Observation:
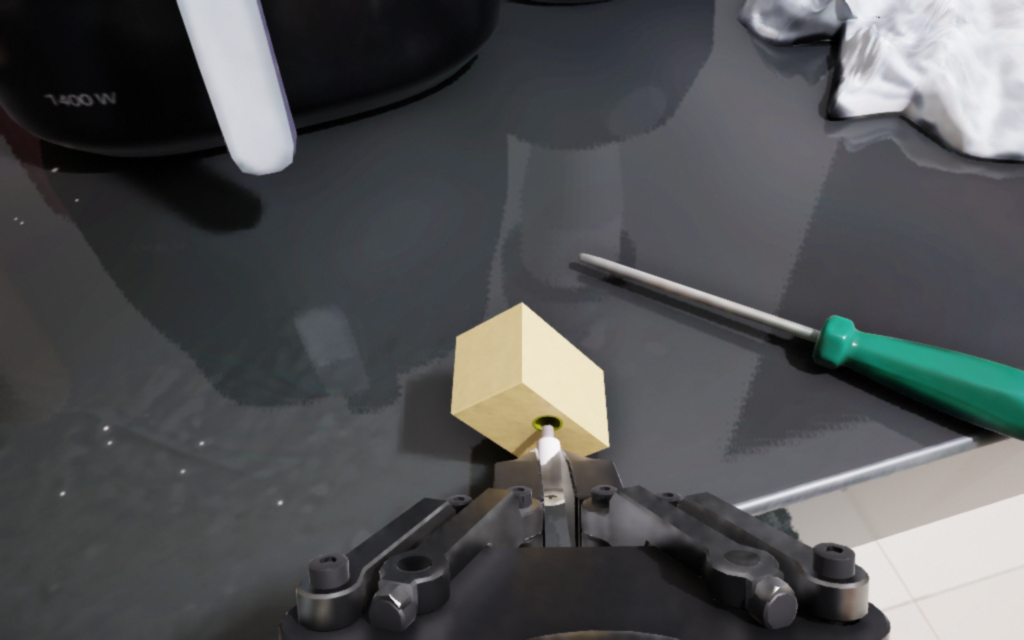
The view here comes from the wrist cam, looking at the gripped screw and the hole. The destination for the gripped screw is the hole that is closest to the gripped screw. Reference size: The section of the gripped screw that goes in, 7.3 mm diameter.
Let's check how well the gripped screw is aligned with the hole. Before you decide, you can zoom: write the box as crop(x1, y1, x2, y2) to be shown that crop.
crop(490, 400, 610, 520)
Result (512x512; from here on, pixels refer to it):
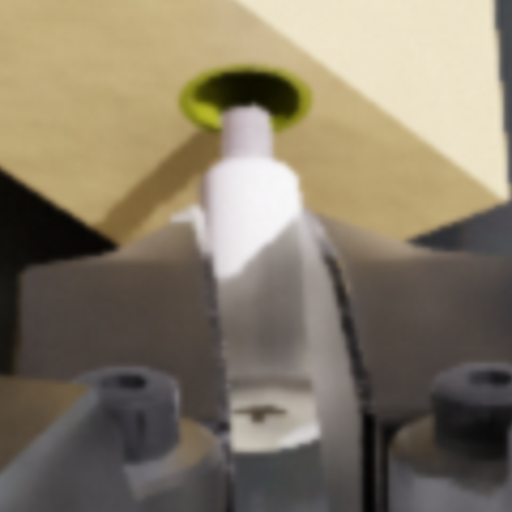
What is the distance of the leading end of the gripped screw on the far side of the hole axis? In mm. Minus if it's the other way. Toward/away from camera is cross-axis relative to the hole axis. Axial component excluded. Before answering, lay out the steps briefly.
Leading end at [245, 113], hole at [245, 101]
Gap along the axis ≈ 0.6 mm
Pushed straight in, it lands at [244, 106]
Its miss has a component of 5.2 px away from the camera
Scale that way ≈ 7.57 px/mm
Offset = 5.2 / 7.57 = 0.7 mm
Answer: 0.7
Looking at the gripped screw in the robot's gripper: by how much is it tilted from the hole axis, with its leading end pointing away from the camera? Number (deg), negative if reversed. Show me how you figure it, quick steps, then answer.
If it were straight, the gripped screw would be seen about 57° from end-on
It's seen about 62° from end-on
Its back end leans 62 - 57 = 5° away from the camera, so its leading end points toward the camera
Answer: -5
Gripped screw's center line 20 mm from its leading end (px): [256, 374]
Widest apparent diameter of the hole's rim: 112 px
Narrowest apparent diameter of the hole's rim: 61 px
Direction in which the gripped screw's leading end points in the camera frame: [-0.01, -0.81, 0.58]
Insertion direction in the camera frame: [0.01, -0.76, 0.65]
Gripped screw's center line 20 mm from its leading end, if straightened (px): [250, 363]
